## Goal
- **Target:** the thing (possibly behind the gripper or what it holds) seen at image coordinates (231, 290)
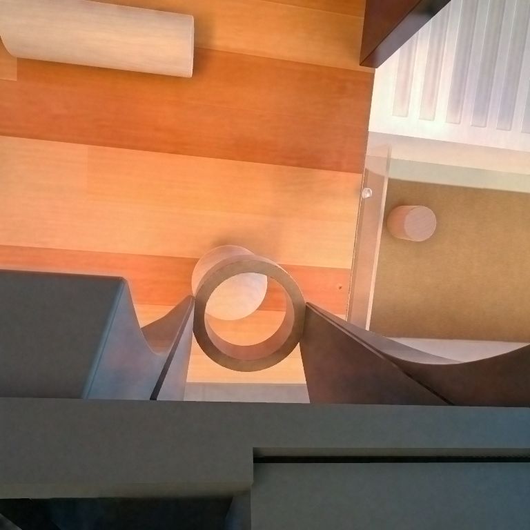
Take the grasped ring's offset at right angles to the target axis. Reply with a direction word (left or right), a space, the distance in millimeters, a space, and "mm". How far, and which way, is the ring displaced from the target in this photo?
right 3 mm
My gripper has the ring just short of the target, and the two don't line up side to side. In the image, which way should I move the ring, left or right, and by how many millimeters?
Left, 3 mm
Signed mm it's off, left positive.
-3 mm
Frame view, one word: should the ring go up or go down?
down
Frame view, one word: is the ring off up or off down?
up
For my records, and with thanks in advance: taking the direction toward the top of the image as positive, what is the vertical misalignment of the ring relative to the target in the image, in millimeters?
+3 mm
